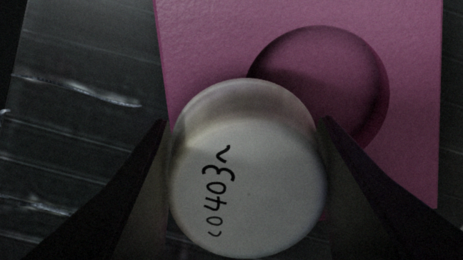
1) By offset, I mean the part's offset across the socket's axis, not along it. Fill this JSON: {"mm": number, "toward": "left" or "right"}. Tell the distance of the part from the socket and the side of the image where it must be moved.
{"mm": 23.1, "toward": "right"}

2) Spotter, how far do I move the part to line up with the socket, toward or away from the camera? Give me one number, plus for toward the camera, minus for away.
+4.8 mm

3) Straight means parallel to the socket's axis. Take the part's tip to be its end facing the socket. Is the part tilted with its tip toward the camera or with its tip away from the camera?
It's tilted 4° with its tip toward the camera.

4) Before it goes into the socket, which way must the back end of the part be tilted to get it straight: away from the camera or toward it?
The back end must be tilted 4° toward the camera.
